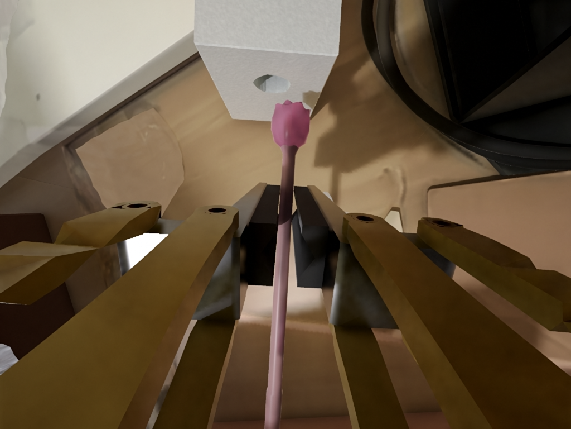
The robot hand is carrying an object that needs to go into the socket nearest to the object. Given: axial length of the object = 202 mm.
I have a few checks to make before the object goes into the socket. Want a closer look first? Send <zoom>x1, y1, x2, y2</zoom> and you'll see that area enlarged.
<zoom>170, 30, 470, 330</zoom>
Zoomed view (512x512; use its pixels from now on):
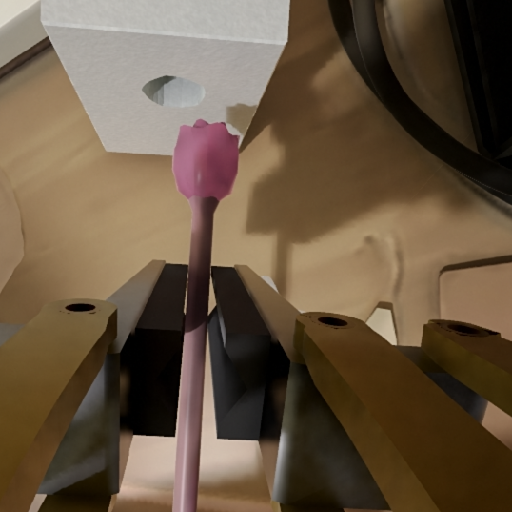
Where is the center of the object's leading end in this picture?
[208, 127]
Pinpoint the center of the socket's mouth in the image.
[174, 93]
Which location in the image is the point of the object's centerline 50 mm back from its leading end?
[198, 289]
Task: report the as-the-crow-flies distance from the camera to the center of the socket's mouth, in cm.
15.2 cm
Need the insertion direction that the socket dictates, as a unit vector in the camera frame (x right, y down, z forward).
[0.05, -1.00, -0.06]
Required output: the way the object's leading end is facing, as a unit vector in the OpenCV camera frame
[0.06, -1.00, -0.06]
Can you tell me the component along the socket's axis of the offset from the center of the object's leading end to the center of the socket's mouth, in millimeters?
15 mm
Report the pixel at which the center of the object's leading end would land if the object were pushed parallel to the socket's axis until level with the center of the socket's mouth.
[210, 76]
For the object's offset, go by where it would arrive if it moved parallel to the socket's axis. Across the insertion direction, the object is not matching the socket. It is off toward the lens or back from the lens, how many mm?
Toward the lens, 12 mm.
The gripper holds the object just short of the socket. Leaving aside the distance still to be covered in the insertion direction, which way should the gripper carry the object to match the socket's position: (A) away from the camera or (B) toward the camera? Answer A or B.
A
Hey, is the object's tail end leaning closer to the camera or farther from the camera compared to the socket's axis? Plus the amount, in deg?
0°
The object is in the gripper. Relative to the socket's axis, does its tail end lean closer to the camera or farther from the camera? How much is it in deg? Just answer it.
0°
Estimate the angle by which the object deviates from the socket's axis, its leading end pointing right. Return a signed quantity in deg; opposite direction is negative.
+1
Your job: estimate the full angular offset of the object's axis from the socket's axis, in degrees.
1°
